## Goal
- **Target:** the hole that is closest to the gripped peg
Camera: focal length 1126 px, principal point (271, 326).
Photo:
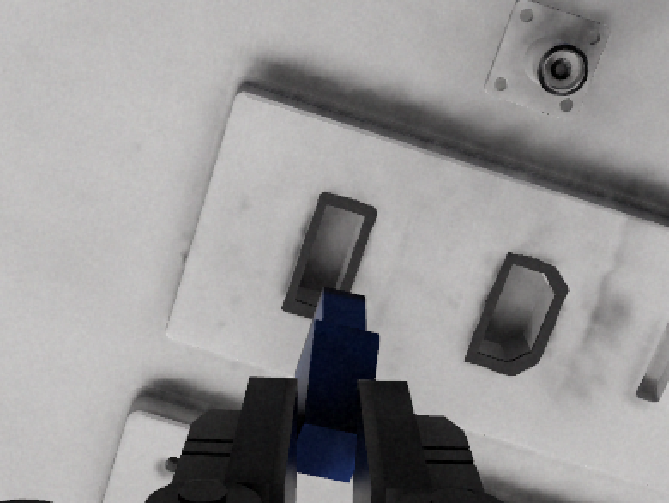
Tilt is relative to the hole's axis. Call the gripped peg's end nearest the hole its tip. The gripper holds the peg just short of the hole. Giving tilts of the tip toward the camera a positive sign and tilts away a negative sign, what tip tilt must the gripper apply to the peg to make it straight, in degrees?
-19°
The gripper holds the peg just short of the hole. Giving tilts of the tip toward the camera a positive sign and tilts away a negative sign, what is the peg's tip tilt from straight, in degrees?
+19°
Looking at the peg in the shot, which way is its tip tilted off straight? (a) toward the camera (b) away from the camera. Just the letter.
a
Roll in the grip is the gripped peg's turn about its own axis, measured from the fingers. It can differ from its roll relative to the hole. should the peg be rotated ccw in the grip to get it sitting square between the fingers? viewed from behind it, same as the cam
yes
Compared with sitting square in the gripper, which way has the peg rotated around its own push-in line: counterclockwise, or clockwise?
It has rotated clockwise, by 14 degrees.
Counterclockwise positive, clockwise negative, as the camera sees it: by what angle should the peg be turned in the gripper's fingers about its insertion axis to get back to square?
14°
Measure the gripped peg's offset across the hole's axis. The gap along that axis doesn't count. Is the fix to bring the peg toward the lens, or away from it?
Toward the lens, 3.0 mm.
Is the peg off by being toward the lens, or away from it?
Away from the lens, 3.0 mm.
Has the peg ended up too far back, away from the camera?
Yes
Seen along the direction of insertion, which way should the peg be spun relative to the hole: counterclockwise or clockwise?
It should be spun clockwise.
